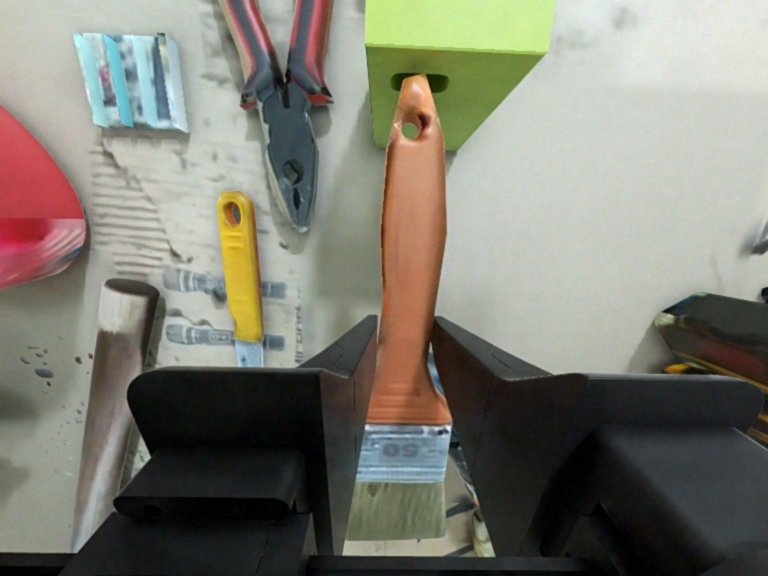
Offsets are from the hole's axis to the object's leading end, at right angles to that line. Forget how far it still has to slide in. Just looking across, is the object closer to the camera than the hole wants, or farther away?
closer
